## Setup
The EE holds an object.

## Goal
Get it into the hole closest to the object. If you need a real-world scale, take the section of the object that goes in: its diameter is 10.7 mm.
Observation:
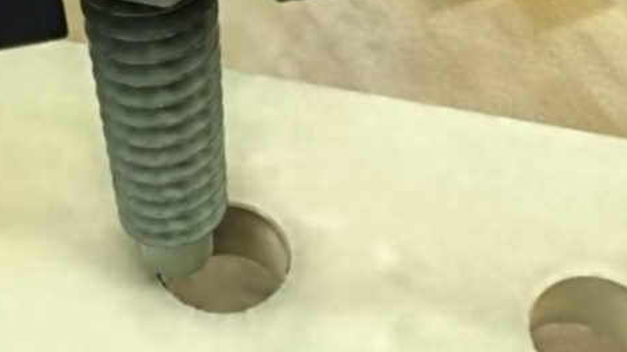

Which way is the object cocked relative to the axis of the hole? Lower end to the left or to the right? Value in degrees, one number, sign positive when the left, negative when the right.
-1
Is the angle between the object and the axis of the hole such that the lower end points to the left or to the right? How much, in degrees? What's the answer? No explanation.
1° right
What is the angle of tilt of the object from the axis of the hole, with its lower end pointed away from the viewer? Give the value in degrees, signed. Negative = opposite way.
-2
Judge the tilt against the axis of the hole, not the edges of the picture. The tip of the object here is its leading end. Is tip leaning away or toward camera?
toward
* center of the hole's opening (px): (222, 255)
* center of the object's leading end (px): (178, 252)
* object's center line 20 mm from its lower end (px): (163, 120)
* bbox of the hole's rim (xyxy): [157, 203, 287, 311]
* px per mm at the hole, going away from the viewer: 7.7
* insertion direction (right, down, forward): [-0.01, 0.54, 0.84]
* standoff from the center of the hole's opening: 2 mm
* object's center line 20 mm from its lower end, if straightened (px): (166, 126)
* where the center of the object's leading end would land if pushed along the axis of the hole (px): (179, 261)
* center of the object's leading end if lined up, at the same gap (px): (222, 246)
